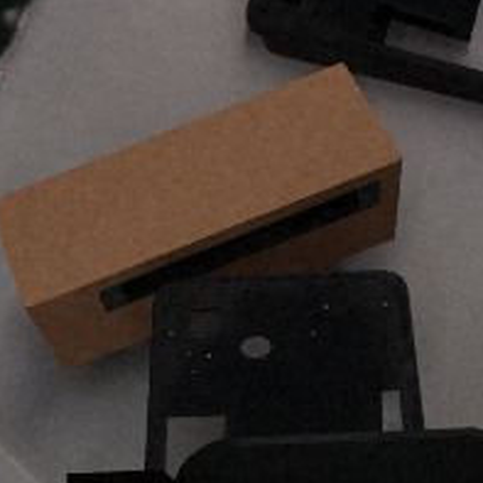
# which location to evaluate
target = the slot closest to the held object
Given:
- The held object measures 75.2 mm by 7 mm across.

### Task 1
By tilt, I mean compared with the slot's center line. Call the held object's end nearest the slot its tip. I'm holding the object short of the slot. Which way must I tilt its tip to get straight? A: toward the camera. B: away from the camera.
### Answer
A
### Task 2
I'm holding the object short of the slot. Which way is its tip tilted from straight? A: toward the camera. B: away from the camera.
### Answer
B
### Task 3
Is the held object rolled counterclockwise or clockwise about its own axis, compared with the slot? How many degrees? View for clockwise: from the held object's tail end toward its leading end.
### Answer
Clockwise, 3.1°
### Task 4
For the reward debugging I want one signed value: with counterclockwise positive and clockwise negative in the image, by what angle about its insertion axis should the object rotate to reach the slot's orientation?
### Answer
3.1°
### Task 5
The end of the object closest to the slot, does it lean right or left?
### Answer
It leans right.
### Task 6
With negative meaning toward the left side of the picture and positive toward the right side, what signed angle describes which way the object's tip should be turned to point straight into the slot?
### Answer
-19.6°
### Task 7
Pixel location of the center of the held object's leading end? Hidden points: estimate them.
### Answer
(278, 279)
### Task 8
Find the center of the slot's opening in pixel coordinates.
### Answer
(241, 247)
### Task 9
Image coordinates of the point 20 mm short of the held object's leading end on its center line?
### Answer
(280, 334)
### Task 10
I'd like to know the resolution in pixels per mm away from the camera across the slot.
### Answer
1.9
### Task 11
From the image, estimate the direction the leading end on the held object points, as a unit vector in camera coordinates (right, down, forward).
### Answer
[0.01, -0.89, 0.46]
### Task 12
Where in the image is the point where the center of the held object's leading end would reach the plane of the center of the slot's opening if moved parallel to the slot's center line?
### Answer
(258, 240)
